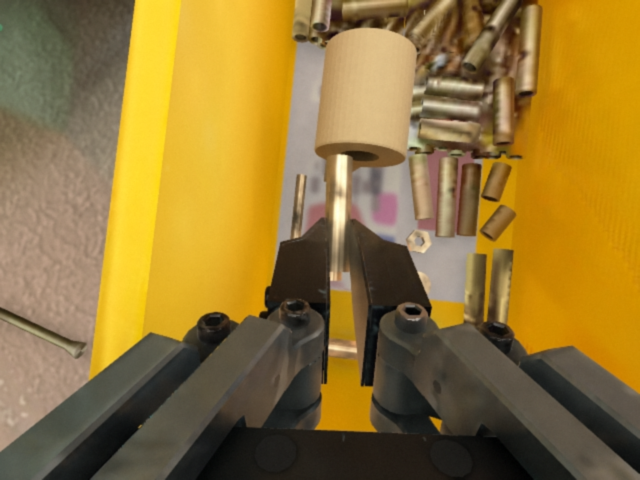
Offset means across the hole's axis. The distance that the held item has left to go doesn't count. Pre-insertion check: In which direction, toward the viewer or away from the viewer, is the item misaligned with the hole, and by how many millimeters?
Toward the viewer, 4.5 mm
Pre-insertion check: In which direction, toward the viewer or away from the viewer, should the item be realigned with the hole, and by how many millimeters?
Away from the viewer, 4.5 mm
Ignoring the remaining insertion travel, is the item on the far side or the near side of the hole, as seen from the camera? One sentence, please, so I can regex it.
It is on the near side.
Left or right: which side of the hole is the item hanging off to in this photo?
left
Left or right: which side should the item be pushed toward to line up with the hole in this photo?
right
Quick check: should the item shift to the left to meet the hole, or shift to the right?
It should shift to the right.
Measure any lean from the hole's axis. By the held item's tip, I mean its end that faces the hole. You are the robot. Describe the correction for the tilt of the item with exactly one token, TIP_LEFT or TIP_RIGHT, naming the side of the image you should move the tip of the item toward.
TIP_RIGHT
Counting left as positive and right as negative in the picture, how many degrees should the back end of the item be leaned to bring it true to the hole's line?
4.6°
